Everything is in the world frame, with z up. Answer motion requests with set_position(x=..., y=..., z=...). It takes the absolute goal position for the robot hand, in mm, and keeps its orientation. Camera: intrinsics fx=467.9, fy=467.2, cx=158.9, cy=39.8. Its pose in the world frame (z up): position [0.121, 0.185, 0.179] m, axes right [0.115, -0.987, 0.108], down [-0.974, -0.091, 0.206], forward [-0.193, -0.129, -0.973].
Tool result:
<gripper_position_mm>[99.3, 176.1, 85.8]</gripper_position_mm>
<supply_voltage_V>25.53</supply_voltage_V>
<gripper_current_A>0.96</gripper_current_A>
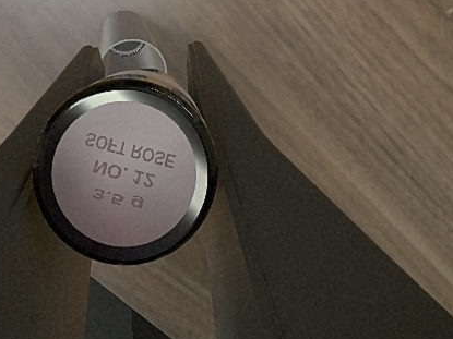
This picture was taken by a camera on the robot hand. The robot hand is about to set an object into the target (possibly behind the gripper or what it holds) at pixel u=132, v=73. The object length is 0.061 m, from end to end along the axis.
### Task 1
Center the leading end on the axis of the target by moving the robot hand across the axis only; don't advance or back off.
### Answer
set_position(x=100.1, y=178.9, z=85.8)

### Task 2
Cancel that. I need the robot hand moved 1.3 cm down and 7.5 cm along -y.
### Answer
set_position(x=99.3, y=101.1, z=72.8)

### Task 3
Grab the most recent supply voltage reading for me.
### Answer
25.53 V
